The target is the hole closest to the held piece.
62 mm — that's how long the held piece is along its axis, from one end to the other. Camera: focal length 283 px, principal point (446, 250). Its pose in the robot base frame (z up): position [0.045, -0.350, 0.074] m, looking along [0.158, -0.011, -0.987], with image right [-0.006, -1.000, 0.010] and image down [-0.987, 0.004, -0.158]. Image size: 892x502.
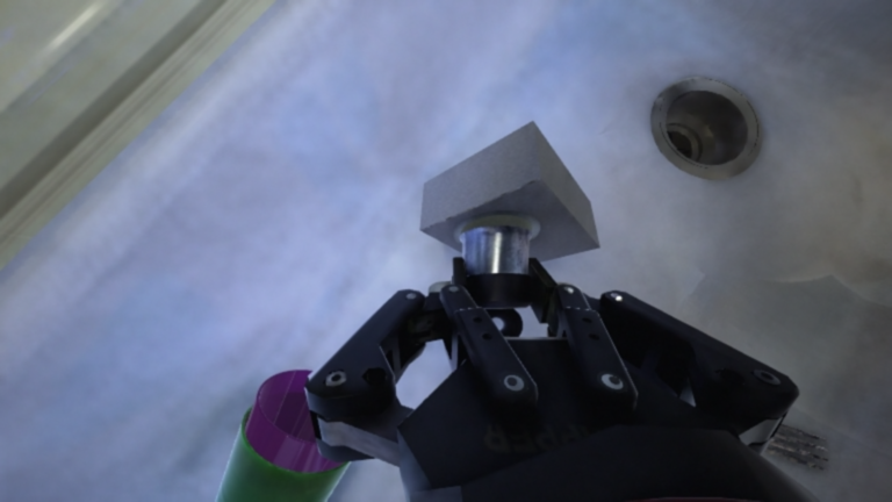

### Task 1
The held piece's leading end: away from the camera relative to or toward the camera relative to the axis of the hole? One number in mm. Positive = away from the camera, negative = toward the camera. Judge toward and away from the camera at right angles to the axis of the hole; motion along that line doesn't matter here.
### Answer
-6.1
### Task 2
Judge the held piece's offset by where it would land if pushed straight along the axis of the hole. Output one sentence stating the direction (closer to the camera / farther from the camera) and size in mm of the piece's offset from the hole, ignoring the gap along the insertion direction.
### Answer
The piece is 6.1 mm closer to the camera.
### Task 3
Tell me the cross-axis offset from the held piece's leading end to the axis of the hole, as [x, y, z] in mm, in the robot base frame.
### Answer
[-1.7, -1.4, -5.7]
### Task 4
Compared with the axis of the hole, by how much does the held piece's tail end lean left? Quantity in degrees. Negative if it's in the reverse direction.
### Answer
1
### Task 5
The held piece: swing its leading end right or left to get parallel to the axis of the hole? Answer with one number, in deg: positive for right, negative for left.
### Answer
-1
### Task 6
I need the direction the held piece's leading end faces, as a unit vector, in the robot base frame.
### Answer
[1.00, -0.04, -0.08]
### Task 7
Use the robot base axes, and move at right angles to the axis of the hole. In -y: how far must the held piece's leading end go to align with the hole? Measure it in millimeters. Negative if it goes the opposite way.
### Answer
1.4
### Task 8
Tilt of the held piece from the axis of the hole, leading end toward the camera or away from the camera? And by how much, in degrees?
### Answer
toward, 11 degrees
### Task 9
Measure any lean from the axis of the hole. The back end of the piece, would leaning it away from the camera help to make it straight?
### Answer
No
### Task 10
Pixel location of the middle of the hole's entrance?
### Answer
(495, 233)
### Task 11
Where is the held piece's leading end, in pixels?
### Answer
(495, 236)
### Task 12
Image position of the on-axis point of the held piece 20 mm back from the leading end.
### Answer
(495, 270)
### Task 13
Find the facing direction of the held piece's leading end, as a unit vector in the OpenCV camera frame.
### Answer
[0.03, -0.97, 0.24]
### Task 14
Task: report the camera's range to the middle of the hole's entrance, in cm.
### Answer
17.9 cm
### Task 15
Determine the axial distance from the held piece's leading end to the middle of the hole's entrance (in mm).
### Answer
5.4 mm
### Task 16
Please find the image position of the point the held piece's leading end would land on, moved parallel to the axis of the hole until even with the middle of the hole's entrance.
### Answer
(494, 228)
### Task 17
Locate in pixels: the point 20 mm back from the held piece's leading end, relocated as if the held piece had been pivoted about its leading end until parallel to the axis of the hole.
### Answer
(496, 268)
